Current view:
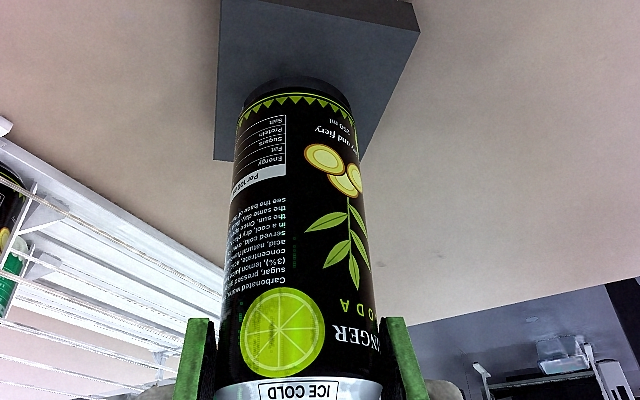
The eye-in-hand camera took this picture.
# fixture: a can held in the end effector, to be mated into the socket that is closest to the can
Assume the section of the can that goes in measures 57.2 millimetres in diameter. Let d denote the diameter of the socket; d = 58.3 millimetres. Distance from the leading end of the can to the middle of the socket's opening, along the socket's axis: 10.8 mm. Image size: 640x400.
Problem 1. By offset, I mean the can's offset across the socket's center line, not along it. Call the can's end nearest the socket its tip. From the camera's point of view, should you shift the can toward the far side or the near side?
The far side
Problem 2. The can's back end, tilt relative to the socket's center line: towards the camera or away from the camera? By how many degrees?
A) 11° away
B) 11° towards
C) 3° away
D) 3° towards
C
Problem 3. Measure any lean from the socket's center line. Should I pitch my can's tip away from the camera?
Yes.
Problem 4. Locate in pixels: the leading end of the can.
[296, 120]
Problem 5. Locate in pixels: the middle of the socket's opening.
[297, 120]
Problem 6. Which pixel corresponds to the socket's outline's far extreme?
[297, 157]
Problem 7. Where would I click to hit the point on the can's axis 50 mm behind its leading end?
[297, 206]
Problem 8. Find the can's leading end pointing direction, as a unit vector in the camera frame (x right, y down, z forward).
[-0.04, -0.84, 0.54]
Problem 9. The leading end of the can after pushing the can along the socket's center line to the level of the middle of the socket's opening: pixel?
[296, 105]
